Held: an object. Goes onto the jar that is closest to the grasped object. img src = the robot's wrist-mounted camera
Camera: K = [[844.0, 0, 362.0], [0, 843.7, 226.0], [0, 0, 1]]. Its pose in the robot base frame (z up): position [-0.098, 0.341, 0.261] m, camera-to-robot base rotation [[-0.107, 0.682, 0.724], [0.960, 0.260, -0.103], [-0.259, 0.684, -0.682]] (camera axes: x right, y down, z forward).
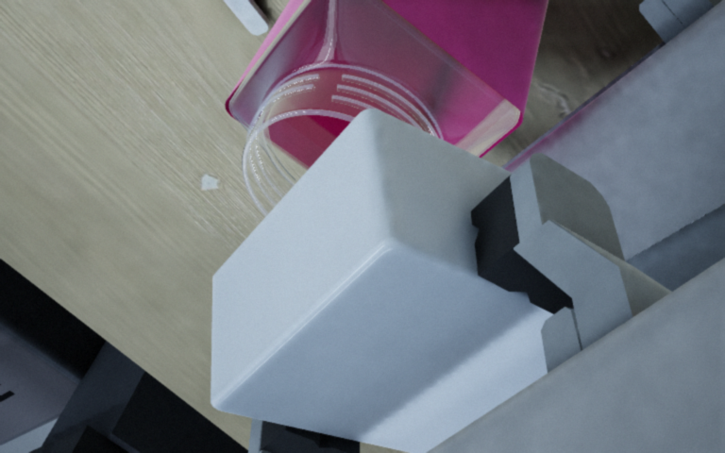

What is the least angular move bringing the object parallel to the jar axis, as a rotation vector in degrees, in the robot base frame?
[22, -3, 0]
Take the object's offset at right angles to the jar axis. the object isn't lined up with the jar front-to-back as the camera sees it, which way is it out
forward, toward the camera
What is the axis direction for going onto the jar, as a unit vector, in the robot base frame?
[0.00, 0.00, -1.00]
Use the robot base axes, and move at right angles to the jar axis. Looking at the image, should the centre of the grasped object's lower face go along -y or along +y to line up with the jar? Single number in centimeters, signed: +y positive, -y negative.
-1.75
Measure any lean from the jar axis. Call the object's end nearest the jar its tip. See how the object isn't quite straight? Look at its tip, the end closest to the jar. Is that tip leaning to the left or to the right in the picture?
Left
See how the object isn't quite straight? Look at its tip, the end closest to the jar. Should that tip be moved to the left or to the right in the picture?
Right
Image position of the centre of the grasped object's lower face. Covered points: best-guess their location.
[396, 244]
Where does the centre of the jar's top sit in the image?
[333, 190]
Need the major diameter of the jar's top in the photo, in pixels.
198
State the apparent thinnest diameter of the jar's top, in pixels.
137
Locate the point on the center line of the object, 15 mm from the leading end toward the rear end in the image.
[407, 305]
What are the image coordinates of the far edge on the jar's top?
[312, 251]
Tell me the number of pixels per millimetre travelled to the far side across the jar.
3.2
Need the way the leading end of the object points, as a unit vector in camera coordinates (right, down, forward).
[-0.11, -0.76, 0.64]
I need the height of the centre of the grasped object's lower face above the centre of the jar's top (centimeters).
1.54
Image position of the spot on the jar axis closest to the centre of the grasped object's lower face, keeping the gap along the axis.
[312, 238]
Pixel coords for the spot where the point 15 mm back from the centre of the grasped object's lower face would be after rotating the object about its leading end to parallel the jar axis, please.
[378, 299]
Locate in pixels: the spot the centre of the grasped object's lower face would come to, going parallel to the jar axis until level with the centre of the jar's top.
[413, 194]
